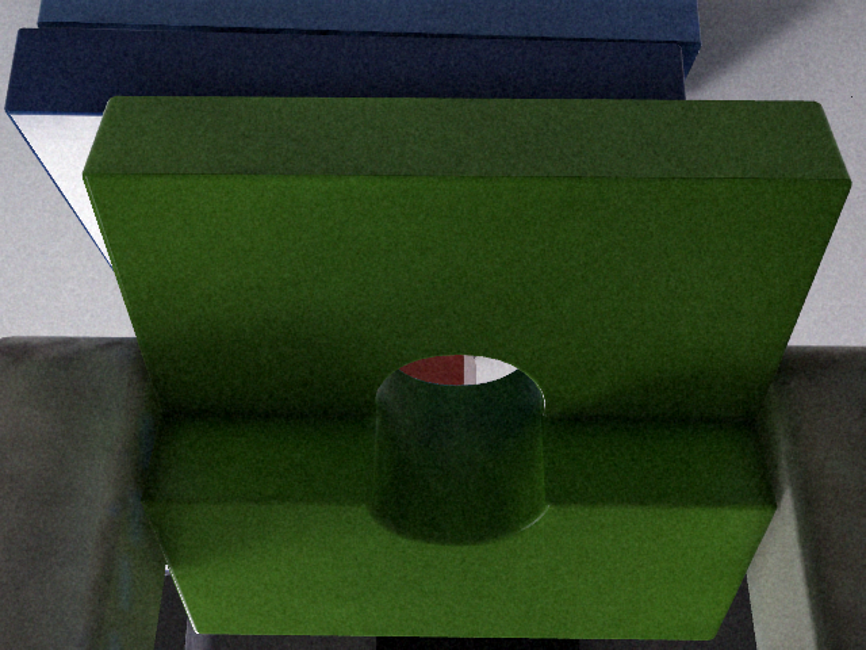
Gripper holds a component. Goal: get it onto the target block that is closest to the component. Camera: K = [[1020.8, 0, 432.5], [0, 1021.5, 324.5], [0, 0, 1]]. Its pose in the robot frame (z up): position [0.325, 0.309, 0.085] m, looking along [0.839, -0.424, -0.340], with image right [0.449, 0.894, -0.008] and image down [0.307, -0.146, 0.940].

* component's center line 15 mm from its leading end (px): (458, 454)
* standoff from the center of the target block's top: 18.6 mm

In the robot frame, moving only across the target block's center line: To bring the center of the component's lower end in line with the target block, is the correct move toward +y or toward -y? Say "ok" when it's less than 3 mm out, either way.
-y

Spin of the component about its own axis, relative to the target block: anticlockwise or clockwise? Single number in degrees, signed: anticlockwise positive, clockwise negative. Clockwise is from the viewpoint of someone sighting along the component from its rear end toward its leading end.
2
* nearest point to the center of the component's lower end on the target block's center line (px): (356, 393)
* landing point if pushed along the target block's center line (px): (457, 176)

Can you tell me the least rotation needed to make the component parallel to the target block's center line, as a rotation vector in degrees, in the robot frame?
[9, 19, 0]

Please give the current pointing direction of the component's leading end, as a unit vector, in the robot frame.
[0.33, -0.16, -0.93]
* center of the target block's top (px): (361, 257)

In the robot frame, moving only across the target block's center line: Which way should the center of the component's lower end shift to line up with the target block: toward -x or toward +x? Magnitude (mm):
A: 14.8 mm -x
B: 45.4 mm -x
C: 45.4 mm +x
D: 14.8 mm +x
D

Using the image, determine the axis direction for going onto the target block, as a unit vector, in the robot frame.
[0.00, 0.00, -1.00]
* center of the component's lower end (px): (457, 334)

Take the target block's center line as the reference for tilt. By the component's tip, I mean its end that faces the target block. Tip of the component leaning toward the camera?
No

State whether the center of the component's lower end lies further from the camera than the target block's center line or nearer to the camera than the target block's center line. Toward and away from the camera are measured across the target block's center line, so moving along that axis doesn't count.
nearer

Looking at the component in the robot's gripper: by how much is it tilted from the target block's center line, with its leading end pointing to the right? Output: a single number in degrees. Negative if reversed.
1

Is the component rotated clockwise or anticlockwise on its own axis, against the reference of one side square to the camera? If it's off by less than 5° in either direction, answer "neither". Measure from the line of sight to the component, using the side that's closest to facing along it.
neither
